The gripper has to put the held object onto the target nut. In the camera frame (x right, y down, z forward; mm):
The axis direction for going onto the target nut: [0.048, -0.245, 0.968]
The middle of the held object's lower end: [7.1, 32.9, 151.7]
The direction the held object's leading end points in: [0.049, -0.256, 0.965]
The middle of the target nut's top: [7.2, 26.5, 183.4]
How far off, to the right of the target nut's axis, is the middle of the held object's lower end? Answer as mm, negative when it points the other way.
+1.5
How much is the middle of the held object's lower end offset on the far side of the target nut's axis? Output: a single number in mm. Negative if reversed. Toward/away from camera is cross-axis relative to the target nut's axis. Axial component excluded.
-1.6
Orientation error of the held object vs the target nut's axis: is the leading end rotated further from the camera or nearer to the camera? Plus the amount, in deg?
1 degree nearer
